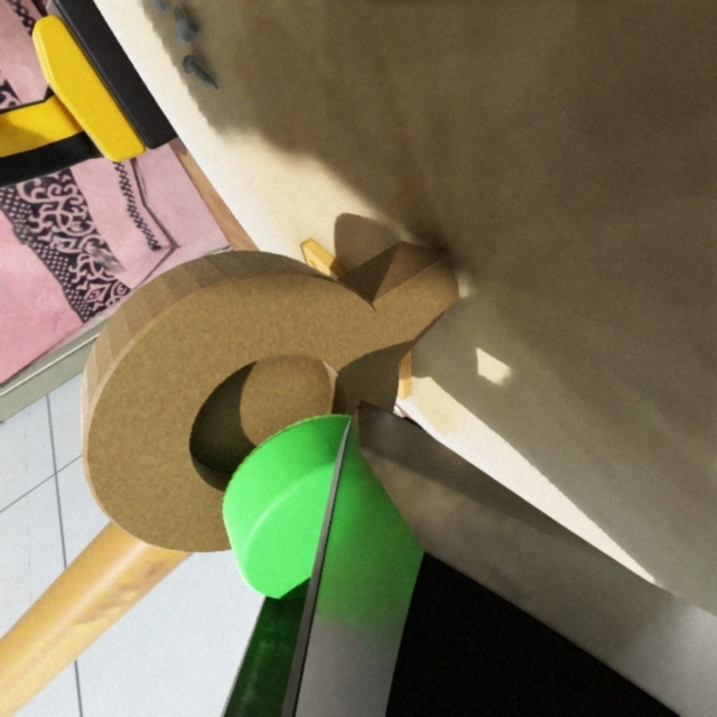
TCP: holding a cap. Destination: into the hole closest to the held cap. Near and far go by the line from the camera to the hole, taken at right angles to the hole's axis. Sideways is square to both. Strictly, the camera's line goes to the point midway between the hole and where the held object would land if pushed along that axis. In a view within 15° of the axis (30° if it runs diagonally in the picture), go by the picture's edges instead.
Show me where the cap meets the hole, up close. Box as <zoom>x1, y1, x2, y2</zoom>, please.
<zoom>90, 250, 400, 560</zoom>
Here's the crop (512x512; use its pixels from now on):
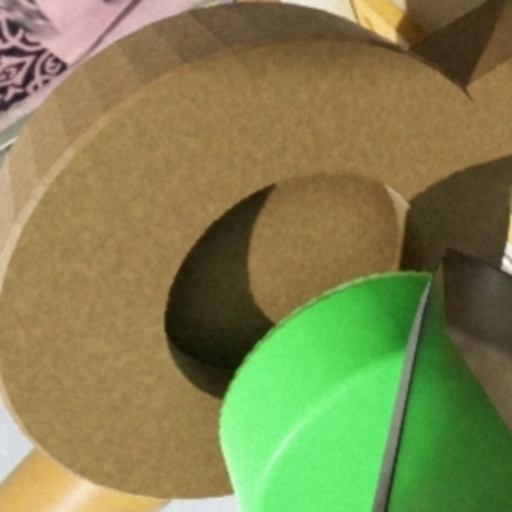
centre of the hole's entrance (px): [308, 294]
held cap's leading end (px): [365, 388]
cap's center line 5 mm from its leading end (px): [382, 420]
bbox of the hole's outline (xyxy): [165, 171, 423, 404]
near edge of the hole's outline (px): [242, 199]
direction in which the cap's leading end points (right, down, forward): [-0.47, -0.46, 0.76]
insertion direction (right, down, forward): [-0.54, -0.41, 0.73]
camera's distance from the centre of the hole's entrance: 8.4 cm
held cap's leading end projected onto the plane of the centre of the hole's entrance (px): [319, 322]
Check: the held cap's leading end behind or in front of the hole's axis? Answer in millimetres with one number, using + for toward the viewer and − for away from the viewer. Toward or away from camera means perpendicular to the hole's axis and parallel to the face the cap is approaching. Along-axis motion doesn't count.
-5
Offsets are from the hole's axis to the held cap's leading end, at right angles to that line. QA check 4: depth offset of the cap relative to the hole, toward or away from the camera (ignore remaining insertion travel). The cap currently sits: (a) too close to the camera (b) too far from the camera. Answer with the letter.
b
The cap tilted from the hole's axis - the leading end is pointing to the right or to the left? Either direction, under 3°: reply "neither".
right
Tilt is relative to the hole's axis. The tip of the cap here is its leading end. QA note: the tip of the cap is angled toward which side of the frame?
Right
